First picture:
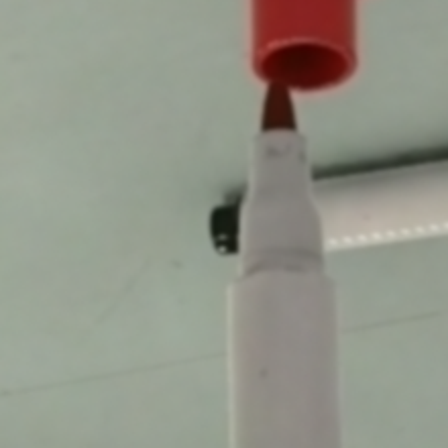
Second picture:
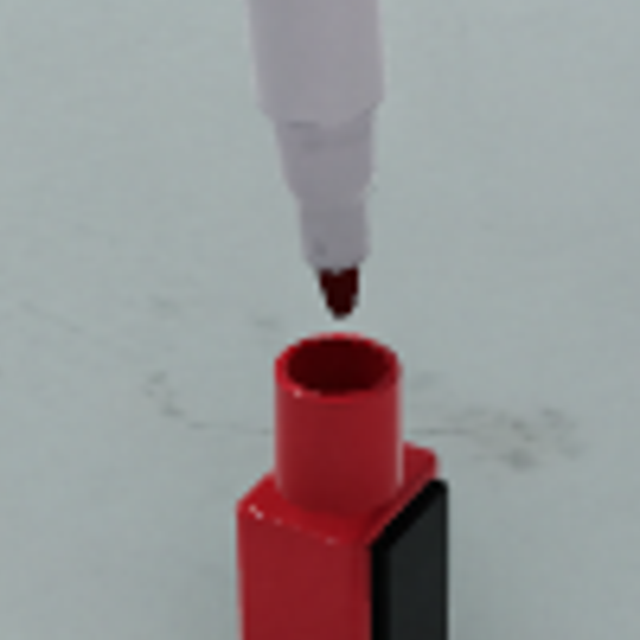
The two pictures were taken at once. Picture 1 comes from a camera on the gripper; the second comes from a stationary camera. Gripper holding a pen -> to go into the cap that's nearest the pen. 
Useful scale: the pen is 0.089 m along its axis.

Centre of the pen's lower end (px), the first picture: [277, 83]
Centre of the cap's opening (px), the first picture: [304, 66]
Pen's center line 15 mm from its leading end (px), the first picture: [282, 251]
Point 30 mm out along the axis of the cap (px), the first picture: [309, 392]
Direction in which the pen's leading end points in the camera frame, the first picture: [-0.03, -0.97, 0.22]
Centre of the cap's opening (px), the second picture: [337, 366]
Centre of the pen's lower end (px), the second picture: [342, 313]
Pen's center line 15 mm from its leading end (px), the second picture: [325, 134]
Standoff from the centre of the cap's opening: 3 mm
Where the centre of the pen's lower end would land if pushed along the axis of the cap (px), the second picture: [342, 344]
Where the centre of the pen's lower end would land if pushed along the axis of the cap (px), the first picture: [277, 55]
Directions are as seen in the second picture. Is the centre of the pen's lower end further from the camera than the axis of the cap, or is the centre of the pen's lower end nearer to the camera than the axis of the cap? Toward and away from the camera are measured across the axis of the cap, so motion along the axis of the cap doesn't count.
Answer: Further
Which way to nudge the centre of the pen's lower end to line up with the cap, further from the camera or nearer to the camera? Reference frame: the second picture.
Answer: Nearer
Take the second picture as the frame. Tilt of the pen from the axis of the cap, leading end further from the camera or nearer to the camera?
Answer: Further
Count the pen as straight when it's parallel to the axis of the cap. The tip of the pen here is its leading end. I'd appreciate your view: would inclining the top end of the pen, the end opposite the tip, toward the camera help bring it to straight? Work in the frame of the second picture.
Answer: No
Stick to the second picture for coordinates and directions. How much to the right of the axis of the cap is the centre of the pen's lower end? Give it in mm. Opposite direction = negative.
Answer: 0
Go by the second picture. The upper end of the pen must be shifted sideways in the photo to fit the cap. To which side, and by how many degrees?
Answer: Right, 4°
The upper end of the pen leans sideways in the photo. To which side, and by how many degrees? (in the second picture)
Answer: Left, 4°
